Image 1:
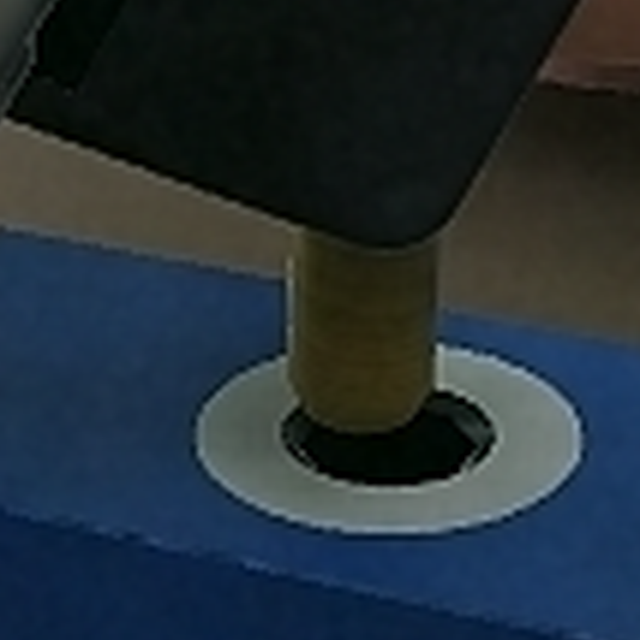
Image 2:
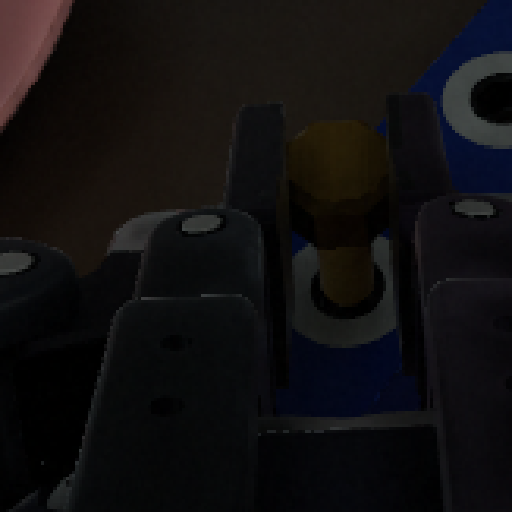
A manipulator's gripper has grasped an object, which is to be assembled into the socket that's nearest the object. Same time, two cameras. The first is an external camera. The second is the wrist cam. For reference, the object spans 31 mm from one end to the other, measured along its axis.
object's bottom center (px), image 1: (359, 405)
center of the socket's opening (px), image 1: (389, 432)
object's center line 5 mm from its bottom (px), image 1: (362, 324)
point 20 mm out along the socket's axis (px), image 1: (387, 92)
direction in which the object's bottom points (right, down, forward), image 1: [-0.03, 0.96, 0.29]
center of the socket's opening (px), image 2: (347, 286)
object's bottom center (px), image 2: (347, 289)
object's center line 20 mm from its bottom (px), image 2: (341, 209)
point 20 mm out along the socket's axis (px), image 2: (329, 210)
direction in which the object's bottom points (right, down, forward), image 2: [0.02, 0.60, 0.80]
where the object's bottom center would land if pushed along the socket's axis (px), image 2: (349, 296)
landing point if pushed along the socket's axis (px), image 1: (359, 439)
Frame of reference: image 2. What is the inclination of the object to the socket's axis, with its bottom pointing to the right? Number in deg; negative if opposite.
-5
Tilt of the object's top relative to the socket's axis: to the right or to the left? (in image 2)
right
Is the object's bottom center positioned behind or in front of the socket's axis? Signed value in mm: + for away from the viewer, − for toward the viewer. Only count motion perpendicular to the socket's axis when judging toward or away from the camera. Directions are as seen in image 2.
-1.8
